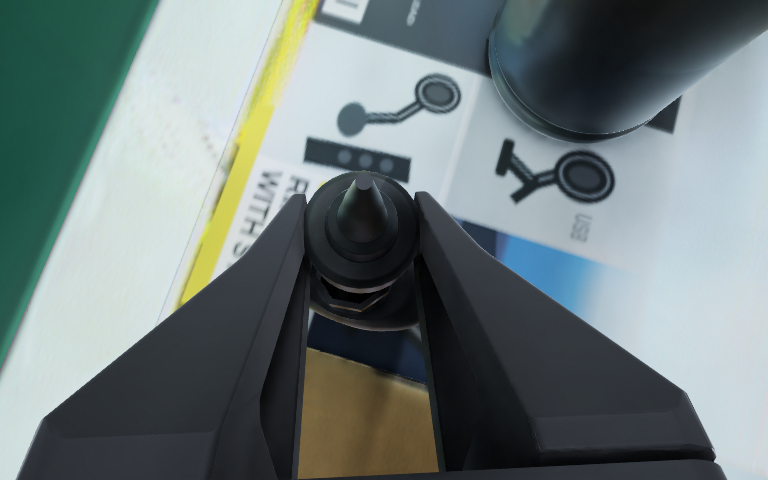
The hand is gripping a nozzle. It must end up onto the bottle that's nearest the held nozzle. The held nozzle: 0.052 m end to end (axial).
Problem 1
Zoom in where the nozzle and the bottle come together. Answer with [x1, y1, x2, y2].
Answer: [260, 120, 470, 330]
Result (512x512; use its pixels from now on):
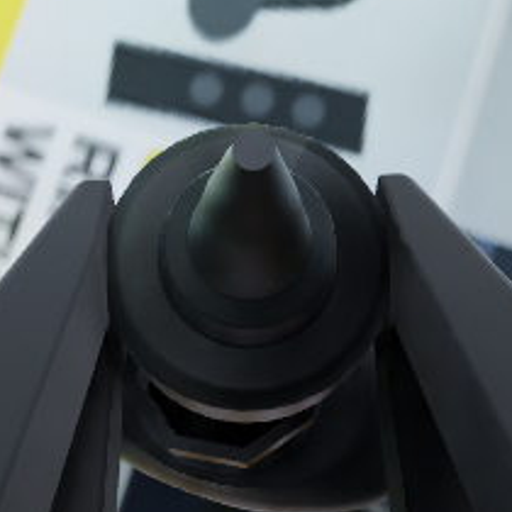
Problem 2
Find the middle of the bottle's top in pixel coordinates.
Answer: (225, 359)
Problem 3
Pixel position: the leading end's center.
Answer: (247, 291)
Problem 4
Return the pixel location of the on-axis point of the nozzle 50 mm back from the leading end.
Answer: (253, 159)
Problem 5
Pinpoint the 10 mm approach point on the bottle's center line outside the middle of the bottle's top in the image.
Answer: (223, 346)
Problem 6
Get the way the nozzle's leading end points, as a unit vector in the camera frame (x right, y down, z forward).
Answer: [-0.05, 0.16, 0.99]
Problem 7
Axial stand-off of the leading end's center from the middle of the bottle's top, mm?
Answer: Unclear when looking along the axis: probably 0 to 11 mm. A look from the side would help.
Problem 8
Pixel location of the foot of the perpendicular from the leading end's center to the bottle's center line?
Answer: (225, 356)
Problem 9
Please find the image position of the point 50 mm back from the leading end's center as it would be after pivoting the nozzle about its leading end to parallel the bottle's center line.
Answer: (243, 150)
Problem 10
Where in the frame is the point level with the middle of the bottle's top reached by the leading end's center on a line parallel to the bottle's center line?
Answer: (247, 295)
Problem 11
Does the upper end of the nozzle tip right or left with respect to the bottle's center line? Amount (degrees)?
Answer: right, 1 degree
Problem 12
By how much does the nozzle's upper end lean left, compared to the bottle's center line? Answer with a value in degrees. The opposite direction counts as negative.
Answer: -1
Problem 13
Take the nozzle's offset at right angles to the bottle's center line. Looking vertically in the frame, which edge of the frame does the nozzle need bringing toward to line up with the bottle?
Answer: The bottom edge
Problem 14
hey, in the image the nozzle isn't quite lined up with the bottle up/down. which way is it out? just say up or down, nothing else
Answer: up
